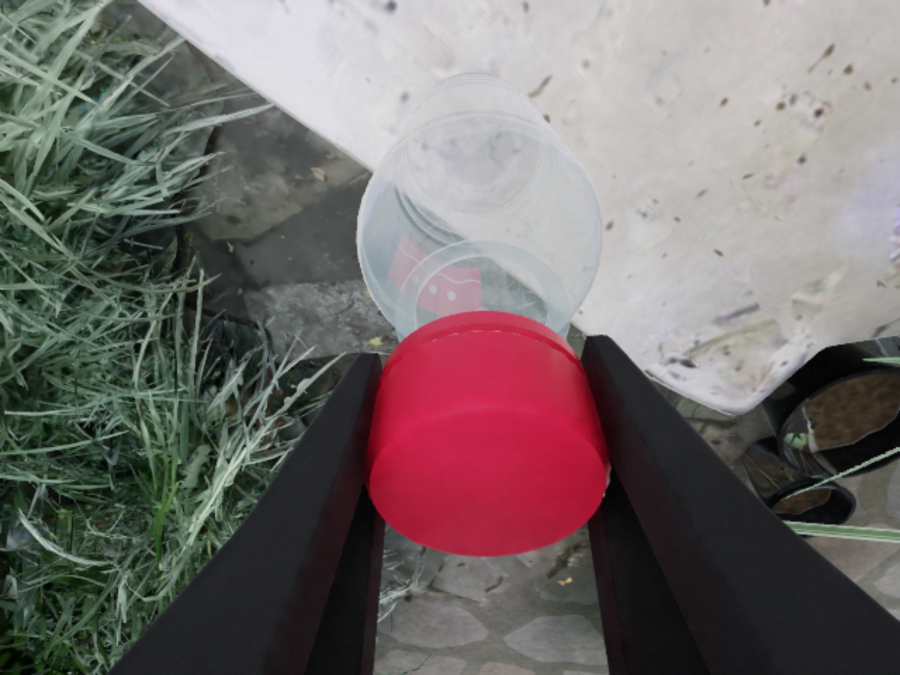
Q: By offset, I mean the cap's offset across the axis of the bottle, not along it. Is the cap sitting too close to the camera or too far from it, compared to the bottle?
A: Too far
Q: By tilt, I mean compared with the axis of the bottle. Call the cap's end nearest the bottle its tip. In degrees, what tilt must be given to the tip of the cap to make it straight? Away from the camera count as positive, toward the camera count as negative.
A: +3.8°
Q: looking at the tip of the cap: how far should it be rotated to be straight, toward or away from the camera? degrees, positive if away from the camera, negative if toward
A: +3.8°
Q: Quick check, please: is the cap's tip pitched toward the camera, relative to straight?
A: Yes
